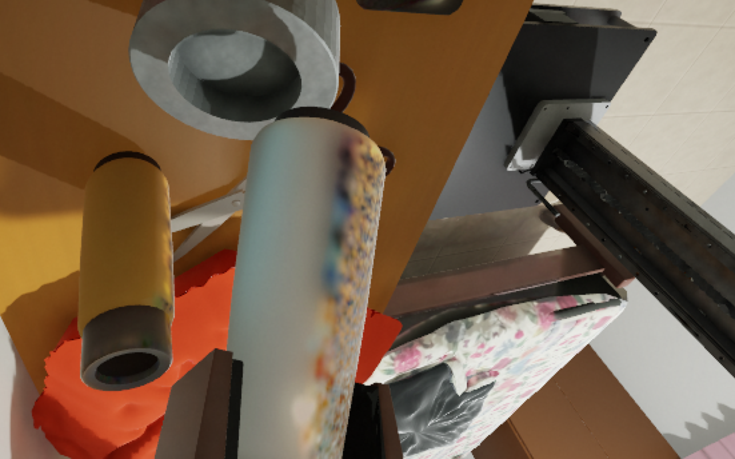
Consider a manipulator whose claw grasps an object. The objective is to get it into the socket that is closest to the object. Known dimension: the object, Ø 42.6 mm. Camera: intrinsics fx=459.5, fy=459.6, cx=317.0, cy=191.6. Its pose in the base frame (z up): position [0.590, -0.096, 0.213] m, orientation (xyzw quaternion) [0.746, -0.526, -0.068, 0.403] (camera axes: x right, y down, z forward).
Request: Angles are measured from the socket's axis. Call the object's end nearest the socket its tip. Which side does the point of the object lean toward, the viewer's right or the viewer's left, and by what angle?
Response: The viewer's right, 4°

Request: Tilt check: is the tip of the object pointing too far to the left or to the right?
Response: right

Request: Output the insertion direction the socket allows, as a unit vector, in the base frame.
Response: [0.40, -0.19, -0.90]

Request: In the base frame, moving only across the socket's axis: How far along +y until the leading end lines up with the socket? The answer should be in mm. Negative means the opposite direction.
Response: 26

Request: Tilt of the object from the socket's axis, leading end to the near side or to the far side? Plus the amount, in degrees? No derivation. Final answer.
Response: Near side, 5 degrees

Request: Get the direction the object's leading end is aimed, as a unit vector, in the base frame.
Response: [0.49, -0.22, -0.84]

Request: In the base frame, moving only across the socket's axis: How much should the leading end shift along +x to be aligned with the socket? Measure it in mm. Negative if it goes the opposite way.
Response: -13
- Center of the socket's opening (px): [236, 81]
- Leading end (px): [321, 134]
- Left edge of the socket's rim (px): [168, 72]
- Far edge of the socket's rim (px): [236, 121]
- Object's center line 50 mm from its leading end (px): [299, 286]
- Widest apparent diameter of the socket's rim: 135 px
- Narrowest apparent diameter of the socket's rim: 89 px
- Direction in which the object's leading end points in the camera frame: [0.12, -0.90, 0.42]
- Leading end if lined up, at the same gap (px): [227, 131]
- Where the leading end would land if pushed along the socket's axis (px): [323, 84]
